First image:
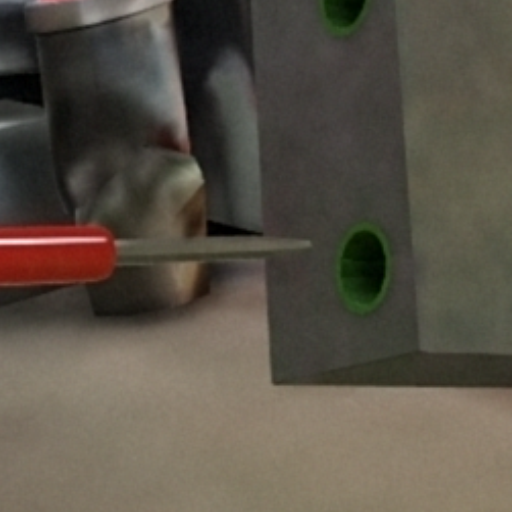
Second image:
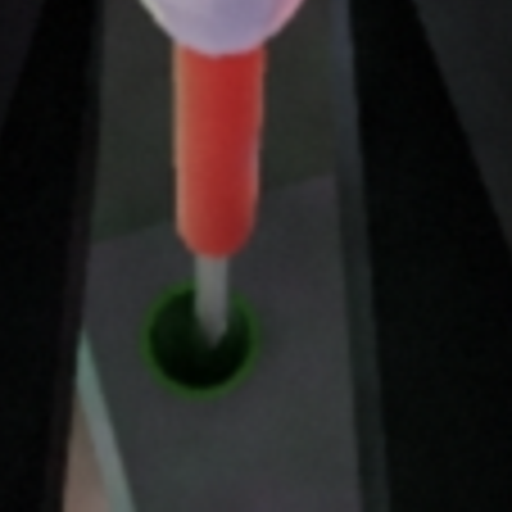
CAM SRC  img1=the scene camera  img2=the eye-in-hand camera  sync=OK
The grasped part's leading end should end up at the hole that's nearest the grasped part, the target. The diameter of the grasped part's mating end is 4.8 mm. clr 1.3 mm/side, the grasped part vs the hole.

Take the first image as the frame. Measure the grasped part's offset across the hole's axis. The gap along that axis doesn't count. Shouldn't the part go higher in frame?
No
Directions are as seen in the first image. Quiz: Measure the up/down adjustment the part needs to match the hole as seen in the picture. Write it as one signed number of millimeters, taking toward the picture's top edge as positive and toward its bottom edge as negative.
-1.7 mm
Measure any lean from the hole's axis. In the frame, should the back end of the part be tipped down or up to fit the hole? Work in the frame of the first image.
up
